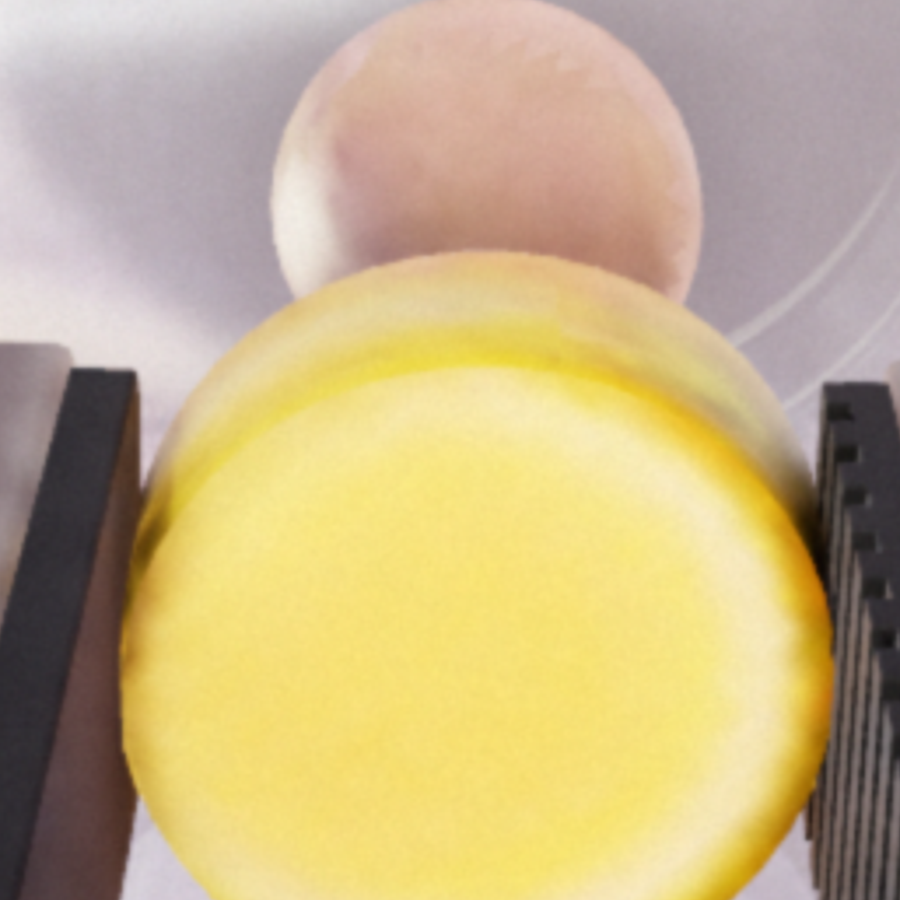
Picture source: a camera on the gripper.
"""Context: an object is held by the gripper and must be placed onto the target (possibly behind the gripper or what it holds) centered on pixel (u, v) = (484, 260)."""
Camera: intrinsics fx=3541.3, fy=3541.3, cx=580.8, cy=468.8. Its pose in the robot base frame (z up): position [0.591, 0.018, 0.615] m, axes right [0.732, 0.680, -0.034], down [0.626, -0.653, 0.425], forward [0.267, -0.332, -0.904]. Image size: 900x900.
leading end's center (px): [478, 559]
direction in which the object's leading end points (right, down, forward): [0.00, -0.38, 0.93]
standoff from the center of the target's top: 32 mm
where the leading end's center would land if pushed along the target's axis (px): [513, 301]

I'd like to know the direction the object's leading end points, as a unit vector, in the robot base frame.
[0.01, -0.06, -1.00]

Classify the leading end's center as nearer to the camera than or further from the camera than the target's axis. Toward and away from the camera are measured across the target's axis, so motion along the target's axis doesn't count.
further

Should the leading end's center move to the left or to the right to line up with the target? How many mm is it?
left, 2 mm

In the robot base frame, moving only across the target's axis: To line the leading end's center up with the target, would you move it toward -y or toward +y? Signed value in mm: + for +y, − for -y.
1

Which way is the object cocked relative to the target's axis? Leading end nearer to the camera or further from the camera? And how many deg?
further, 3°

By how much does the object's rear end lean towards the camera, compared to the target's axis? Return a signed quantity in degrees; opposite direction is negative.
3

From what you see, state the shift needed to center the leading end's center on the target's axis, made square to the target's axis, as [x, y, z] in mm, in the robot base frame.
[-2.8, 0.7, 0.0]

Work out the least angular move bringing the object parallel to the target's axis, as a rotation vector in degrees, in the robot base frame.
[4, 0, 0]
